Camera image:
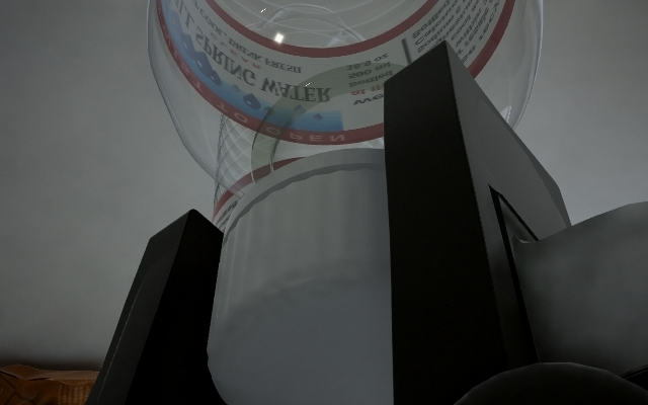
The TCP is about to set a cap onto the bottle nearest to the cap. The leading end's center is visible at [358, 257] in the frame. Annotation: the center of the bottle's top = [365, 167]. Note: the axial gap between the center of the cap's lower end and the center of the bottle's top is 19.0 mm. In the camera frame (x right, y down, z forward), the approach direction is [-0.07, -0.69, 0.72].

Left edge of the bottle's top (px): [252, 185]
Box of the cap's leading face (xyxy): [223, 148, 494, 340]
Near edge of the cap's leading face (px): [340, 148]
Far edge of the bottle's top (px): [376, 244]
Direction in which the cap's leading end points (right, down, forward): [0.00, -0.65, 0.76]
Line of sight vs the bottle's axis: 41.4°
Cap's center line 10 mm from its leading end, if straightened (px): [368, 336]
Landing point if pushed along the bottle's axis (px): [342, 143]

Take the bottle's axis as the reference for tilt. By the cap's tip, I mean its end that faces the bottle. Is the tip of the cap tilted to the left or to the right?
The tip is tilted to the right.

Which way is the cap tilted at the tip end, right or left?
Right

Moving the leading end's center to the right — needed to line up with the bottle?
Yes

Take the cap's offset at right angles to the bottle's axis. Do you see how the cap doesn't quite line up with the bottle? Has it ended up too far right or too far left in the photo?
It's ended up too far left.

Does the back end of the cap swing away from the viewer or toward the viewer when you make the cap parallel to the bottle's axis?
Away

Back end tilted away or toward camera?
toward

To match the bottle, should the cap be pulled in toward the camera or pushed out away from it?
Pushed out

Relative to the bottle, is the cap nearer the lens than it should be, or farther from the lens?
Nearer
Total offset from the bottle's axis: 5.2 mm
